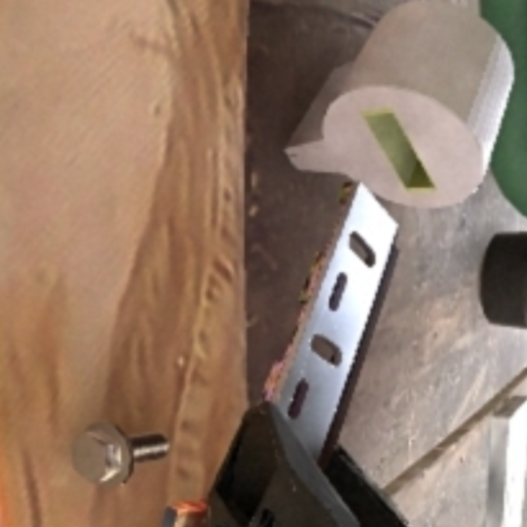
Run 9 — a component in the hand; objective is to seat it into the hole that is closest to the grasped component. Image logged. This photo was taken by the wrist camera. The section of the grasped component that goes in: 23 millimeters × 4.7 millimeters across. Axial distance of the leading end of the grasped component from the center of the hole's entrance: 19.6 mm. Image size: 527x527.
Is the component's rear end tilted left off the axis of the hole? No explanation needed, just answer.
No
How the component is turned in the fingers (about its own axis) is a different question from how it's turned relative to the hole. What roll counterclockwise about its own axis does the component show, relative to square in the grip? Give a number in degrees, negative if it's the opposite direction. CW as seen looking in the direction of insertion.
+1
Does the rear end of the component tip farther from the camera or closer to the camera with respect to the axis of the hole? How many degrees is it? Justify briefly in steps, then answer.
If it were straight, the component would be seen about 57° from end-on
It's seen about 62° from end-on
Its rear end leans 62 - 57 = 5° farther from the camera, so its leading end points closer to the camera
Answer: Farther, 5 degrees
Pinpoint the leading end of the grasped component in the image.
(376, 209)
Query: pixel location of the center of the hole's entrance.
(400, 152)
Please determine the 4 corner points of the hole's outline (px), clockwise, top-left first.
(363, 116), (394, 112), (434, 187), (405, 188)
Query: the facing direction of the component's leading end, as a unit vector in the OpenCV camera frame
[0.31, -0.78, 0.54]
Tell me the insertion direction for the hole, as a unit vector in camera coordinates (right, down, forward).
[0.37, -0.70, 0.60]
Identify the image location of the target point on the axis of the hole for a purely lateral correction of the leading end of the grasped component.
(374, 209)
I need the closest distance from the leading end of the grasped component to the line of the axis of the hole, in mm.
0.5 mm
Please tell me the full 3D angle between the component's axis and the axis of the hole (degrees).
7 degrees
